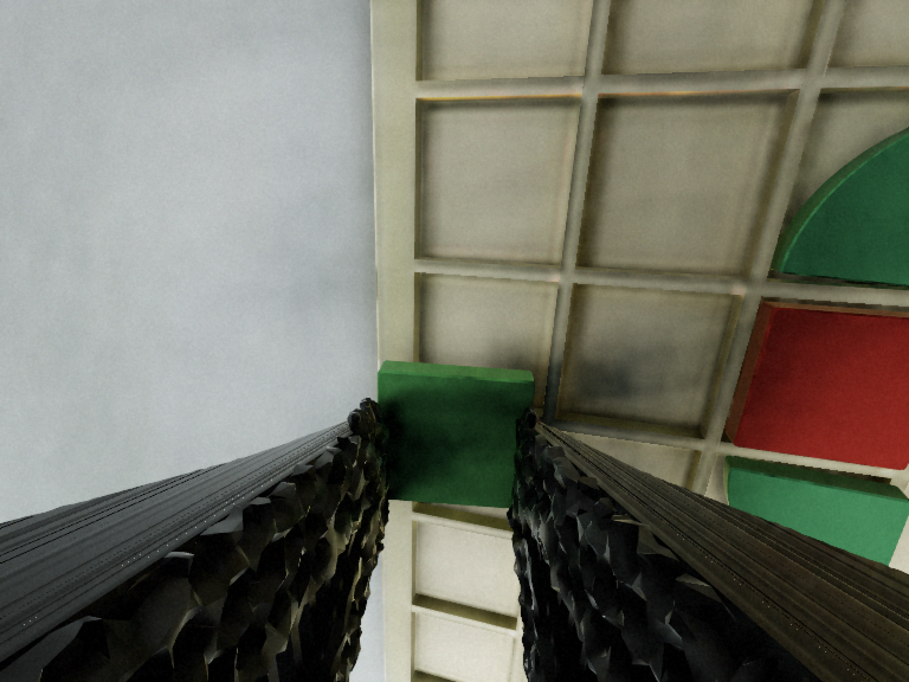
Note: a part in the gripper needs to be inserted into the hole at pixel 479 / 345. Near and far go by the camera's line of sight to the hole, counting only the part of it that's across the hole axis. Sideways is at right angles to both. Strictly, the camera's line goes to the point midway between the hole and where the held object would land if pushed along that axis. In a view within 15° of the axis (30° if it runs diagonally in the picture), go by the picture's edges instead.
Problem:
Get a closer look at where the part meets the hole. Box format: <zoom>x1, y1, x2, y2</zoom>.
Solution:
<zoom>290, 120, 660, 490</zoom>
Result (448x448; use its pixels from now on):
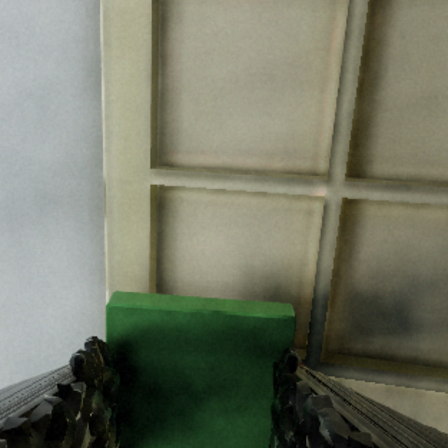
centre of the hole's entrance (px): (229, 273)
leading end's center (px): (196, 374)
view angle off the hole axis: 22°
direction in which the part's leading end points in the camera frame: [0.03, -0.34, 0.94]
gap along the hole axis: 11.3 mm
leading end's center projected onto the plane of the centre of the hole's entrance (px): (212, 341)

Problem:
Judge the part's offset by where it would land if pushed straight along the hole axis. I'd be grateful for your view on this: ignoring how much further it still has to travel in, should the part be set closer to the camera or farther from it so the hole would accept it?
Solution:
closer

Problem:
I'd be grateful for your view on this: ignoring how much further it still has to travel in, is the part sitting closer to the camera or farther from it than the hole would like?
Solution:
farther

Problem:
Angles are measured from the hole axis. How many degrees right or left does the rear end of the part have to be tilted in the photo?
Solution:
11° left.

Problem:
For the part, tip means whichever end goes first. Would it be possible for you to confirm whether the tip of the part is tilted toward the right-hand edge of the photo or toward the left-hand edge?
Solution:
It is tilted toward the left-hand edge.

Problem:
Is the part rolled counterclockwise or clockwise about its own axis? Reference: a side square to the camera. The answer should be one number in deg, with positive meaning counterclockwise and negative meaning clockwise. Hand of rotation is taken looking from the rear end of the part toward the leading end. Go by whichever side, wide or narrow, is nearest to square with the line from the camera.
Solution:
0

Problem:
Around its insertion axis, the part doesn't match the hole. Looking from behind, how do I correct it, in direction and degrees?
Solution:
Counter-clockwise by 2°

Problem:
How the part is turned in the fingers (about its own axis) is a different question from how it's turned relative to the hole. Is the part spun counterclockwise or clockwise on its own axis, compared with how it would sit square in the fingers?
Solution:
clockwise
